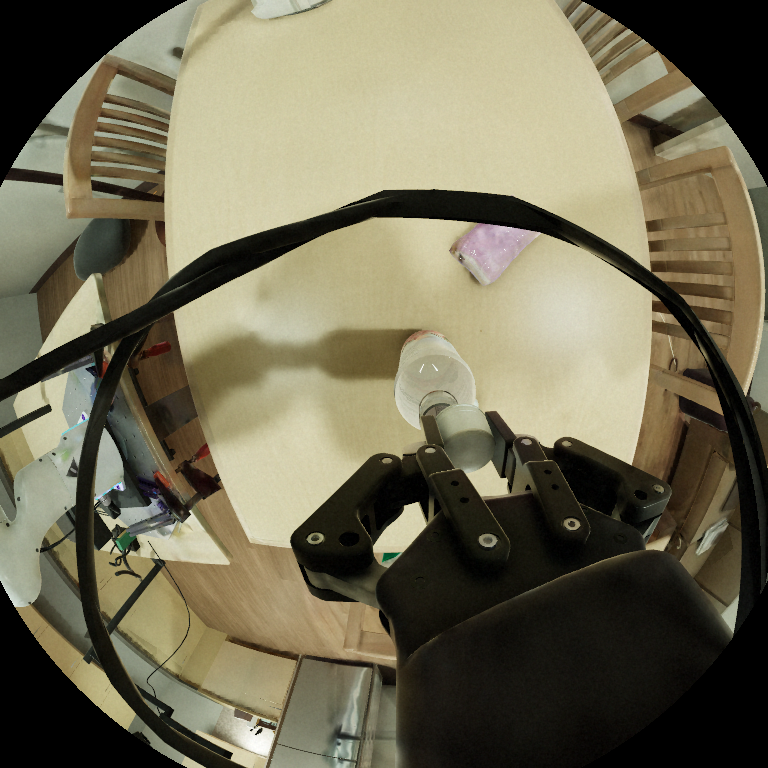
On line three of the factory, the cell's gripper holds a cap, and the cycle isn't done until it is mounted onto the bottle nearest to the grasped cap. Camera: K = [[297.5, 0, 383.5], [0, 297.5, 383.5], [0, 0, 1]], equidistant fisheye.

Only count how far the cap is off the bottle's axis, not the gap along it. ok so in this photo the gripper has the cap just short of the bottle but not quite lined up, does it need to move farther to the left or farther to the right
farther to the left

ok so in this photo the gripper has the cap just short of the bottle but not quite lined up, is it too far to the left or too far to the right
too far to the right

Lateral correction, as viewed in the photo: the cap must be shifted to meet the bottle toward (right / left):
Left

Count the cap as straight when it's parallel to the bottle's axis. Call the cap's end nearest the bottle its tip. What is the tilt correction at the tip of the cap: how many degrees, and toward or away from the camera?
13° away from the camera

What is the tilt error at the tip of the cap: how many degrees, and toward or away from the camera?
13° toward the camera
